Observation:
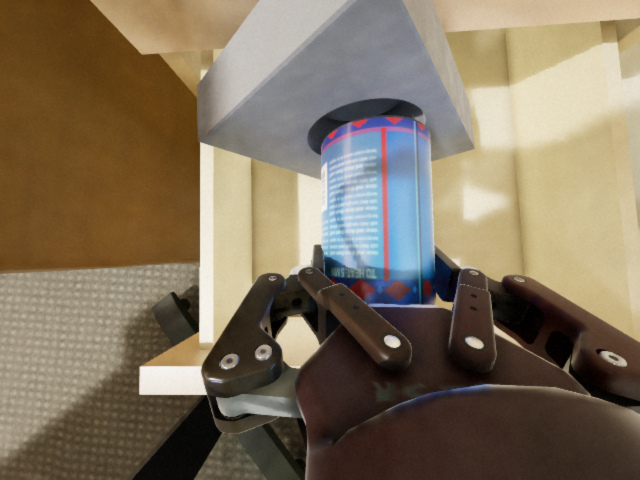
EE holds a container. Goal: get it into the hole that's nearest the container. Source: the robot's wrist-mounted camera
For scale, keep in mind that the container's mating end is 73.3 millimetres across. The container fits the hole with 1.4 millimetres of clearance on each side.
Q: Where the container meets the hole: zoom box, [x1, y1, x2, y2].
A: [200, 30, 510, 340]
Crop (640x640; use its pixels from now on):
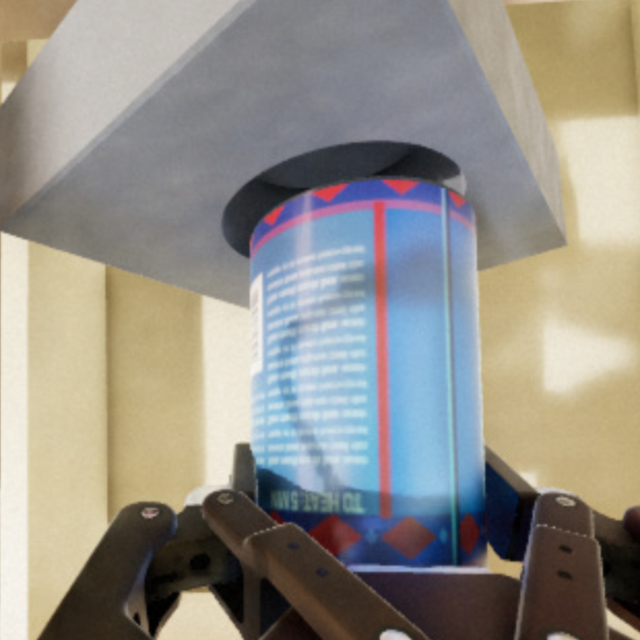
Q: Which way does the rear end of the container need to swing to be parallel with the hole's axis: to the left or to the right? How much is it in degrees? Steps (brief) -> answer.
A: Leading end at (356, 239)
50 mm back along its center line: (359, 383)
If it were straight, that would be at (367, 383)
The difference has a component of 8.4 px to the left
At about 3.06 px/mm, that's 8.4 / 3.06 = 2.7 mm
Its rear end leans asin(2.7 / 50) = 3° that way, so its leading end points to the right
Final answer: right, 3 degrees
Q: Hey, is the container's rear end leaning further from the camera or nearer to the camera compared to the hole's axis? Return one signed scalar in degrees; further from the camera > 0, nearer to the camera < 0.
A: -1
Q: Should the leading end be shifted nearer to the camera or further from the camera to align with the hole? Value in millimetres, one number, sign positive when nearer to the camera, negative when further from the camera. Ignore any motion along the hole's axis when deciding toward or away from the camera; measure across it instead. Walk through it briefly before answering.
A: Leading end at (356, 239), hole at (337, 221)
Gap along the axis ≈ 2.6 mm
Pushed straight in, it lands at (356, 232)
Its miss has a component of 14.2 px further from the camera
Scale that way ≈ 1.42 px/mm
Offset = 14.2 / 1.42 = 10.0 mm
Final answer: 10.0
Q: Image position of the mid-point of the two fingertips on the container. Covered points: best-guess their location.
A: (351, 457)
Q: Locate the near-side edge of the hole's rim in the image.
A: (329, 146)
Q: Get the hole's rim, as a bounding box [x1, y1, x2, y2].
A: [221, 141, 465, 269]
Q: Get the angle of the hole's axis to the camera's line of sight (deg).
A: 63 degrees
